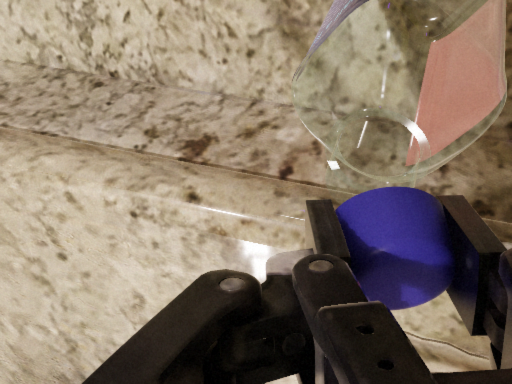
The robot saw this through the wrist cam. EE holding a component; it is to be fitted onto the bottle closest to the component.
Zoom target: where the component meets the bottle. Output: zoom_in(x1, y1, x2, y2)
zoom_in(302, 120, 512, 330)
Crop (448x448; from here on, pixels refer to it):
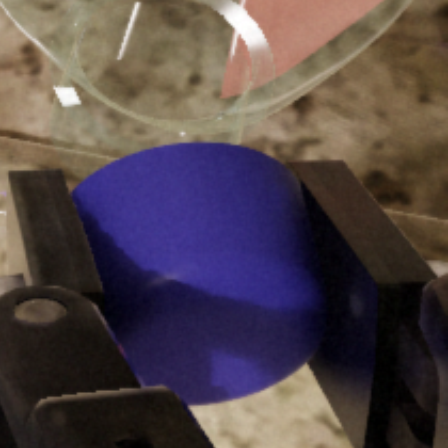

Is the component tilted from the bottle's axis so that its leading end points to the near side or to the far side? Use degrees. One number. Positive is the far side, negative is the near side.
-8

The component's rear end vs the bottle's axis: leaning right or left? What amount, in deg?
19 deg right

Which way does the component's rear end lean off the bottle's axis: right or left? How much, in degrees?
19 deg right

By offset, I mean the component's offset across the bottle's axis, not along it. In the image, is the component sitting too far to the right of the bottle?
Yes

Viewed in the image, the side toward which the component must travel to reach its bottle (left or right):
Left

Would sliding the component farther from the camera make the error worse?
Yes

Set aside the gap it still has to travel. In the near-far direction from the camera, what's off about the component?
It's too far from the camera.

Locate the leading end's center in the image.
(177, 219)

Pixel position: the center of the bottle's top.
(142, 135)

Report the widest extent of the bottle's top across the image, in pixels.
193

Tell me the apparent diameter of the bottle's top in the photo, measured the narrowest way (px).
145

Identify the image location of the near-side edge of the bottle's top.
(159, 60)

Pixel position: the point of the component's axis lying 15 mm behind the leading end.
(197, 319)

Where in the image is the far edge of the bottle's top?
(126, 203)

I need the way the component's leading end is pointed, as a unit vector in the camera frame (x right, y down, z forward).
[-0.02, -0.76, 0.64]

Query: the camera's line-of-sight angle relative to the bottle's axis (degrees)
40

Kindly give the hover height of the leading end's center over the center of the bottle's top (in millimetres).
12.7

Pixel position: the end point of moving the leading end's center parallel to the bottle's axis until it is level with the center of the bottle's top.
(191, 155)
